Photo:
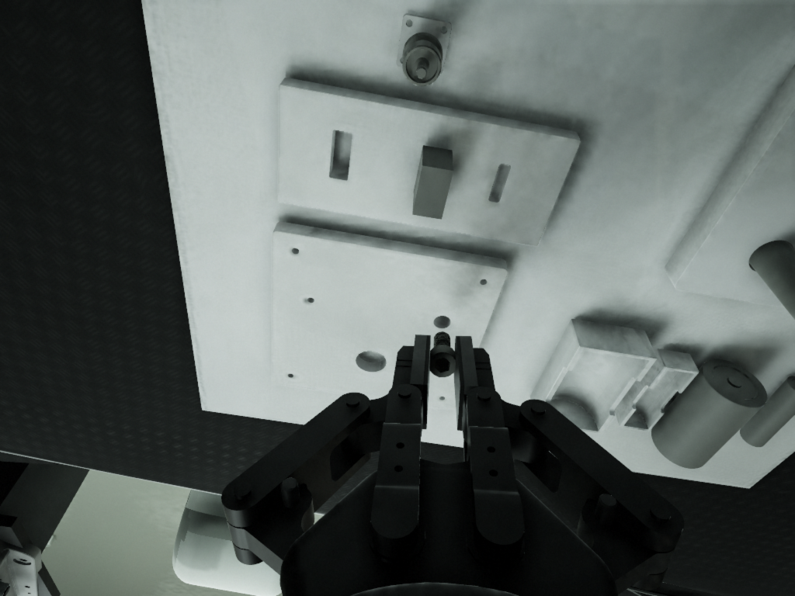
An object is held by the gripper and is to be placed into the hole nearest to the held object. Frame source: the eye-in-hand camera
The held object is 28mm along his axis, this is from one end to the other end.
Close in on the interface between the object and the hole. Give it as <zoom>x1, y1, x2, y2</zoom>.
<zoom>360, 250, 500, 390</zoom>
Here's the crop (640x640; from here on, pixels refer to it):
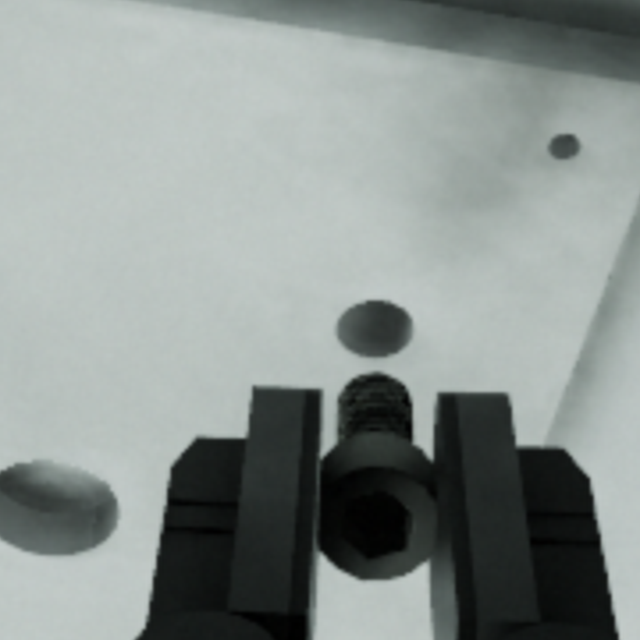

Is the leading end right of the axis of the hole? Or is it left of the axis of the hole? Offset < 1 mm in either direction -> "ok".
ok

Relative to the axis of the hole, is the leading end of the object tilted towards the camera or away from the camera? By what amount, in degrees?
away, 20.9 degrees

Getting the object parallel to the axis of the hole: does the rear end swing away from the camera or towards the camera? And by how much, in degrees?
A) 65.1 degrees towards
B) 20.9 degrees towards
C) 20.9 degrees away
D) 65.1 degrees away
C

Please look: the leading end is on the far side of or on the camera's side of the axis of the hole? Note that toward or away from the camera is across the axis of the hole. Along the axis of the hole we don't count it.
camera's side

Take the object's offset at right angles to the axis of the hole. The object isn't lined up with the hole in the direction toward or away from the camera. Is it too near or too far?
Too near

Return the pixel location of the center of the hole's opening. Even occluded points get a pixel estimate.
(375, 329)

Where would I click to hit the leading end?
(374, 404)

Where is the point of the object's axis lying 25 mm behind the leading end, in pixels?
(376, 511)

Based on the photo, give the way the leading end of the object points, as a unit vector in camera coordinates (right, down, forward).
[0.07, -0.33, 0.94]

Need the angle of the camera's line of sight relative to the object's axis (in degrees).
24.1 degrees

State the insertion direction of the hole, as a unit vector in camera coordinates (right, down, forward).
[0.06, -0.65, 0.76]

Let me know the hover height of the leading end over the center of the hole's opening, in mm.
17 mm

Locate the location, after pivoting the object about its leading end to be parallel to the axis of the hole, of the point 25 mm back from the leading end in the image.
(377, 585)

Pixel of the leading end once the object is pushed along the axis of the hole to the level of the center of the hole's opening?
(372, 298)

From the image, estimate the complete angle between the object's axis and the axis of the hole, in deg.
20.9 degrees
